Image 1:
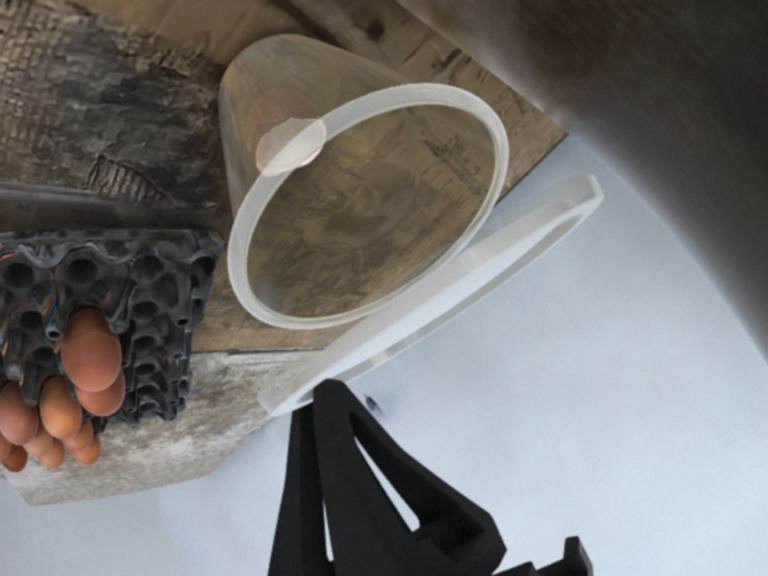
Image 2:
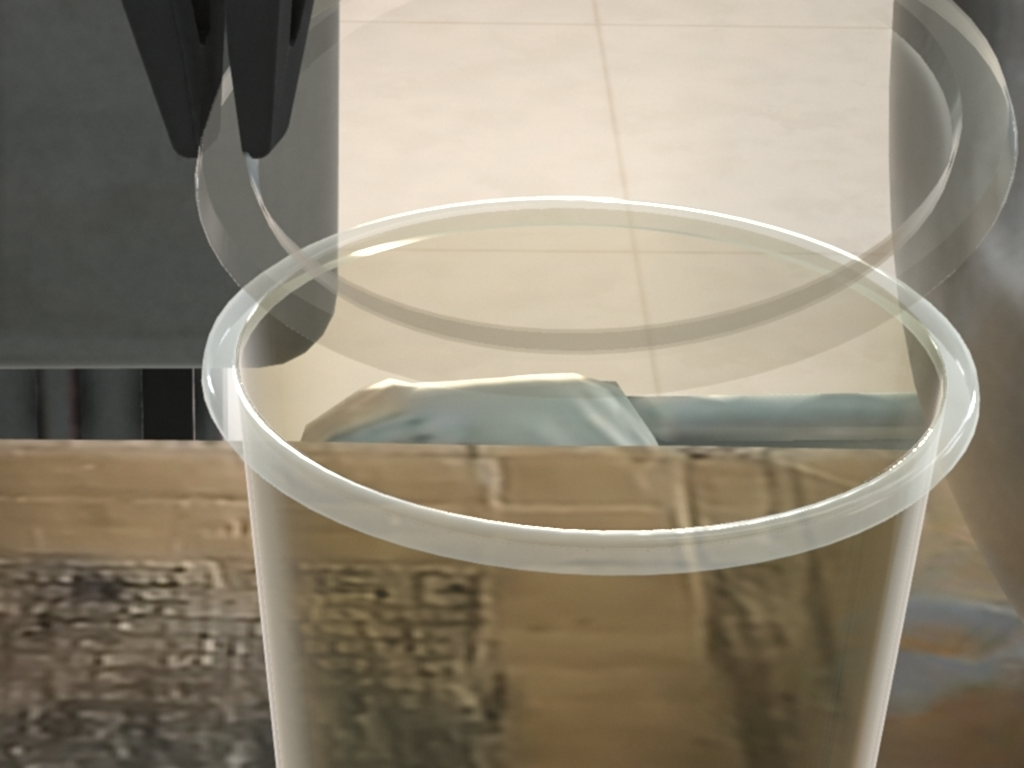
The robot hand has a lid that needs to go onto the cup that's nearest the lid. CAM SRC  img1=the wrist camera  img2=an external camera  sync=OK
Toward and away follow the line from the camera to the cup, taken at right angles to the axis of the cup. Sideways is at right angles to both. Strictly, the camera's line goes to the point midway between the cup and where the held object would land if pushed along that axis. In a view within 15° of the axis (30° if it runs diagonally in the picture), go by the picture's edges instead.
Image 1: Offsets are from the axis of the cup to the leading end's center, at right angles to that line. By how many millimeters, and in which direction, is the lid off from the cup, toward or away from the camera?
4.5 mm toward the camera
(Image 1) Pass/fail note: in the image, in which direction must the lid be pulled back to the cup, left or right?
Right
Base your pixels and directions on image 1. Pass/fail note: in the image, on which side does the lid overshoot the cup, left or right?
Left
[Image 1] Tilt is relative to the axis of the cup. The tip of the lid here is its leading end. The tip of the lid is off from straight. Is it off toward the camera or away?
toward
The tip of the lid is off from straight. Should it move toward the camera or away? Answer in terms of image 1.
away
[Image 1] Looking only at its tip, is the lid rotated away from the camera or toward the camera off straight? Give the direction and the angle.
Toward the camera, 12°
